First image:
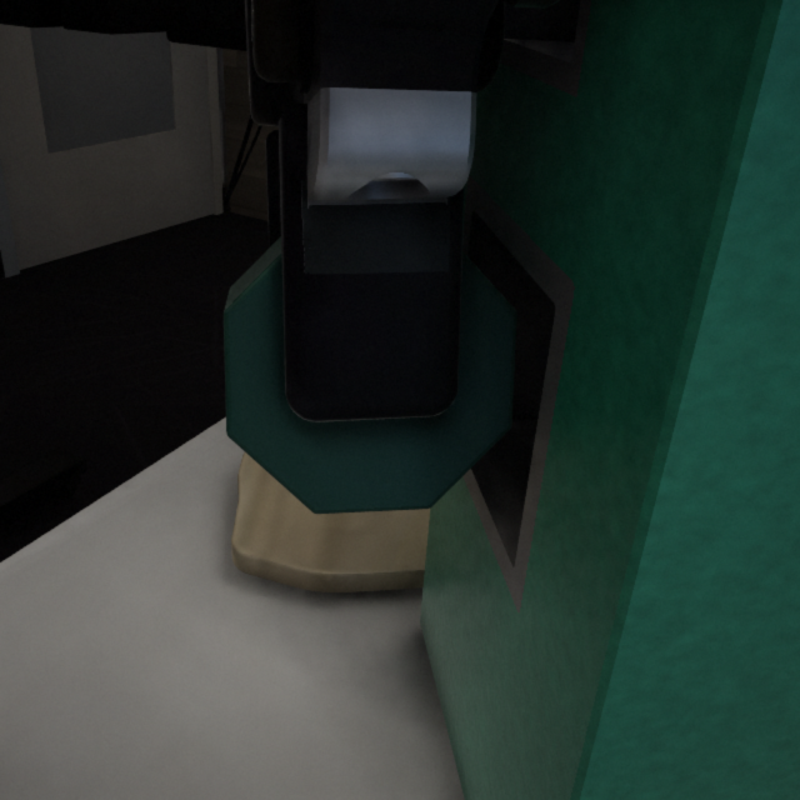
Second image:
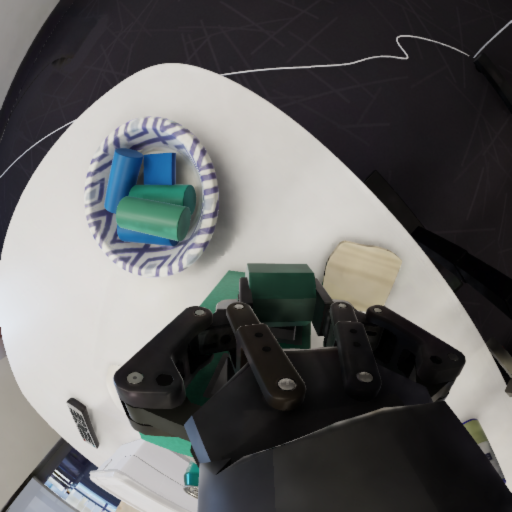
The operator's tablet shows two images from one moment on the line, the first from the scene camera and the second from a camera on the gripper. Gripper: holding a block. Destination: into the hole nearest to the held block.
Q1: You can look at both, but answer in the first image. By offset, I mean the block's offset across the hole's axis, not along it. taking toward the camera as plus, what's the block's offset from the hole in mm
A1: -4.9 mm

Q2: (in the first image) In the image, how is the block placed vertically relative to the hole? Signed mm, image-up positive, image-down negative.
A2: +4.3 mm

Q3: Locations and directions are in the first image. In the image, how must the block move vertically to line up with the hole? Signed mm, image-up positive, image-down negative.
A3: -4.3 mm
